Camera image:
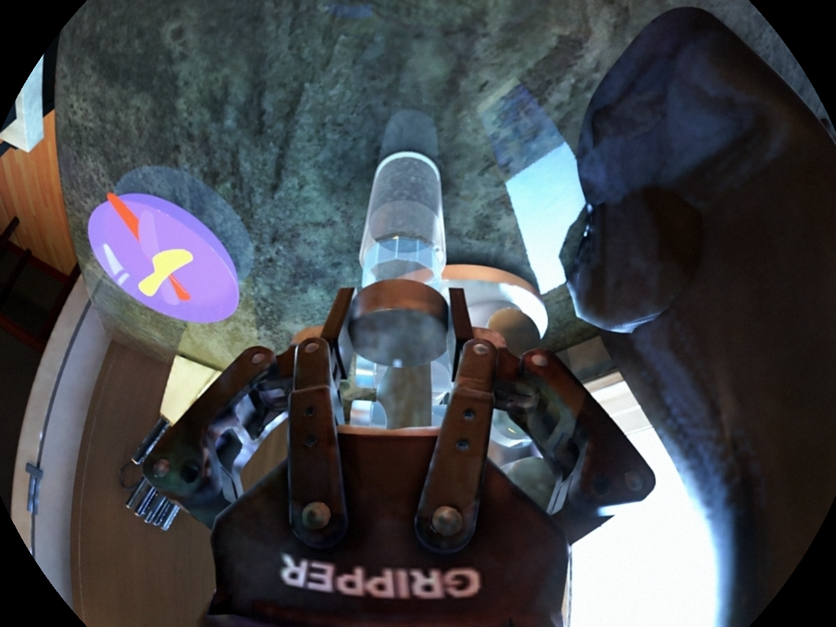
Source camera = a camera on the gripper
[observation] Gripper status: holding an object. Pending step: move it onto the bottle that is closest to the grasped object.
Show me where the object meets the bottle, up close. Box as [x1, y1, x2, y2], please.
[330, 230, 490, 390]
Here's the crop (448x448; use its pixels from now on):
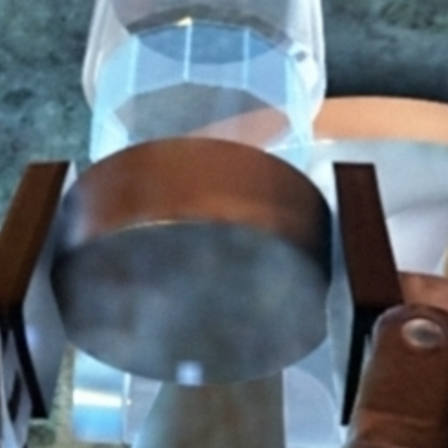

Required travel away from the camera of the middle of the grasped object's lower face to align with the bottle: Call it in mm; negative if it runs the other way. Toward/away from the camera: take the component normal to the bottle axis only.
-0.4

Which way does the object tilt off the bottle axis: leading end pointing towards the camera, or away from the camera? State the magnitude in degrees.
Away, 6 degrees

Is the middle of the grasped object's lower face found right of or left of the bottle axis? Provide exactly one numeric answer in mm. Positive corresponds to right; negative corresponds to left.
+0.1

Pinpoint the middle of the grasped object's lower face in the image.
(196, 232)

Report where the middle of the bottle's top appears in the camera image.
(199, 152)

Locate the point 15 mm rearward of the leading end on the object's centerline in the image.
(192, 312)

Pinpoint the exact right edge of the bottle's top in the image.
(310, 158)

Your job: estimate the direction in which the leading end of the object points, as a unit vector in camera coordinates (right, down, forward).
[0.00, -0.78, 0.63]

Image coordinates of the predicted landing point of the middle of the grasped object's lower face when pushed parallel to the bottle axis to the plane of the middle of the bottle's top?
(200, 154)

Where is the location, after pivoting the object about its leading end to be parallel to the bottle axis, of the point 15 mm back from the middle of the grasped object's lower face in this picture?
(192, 318)
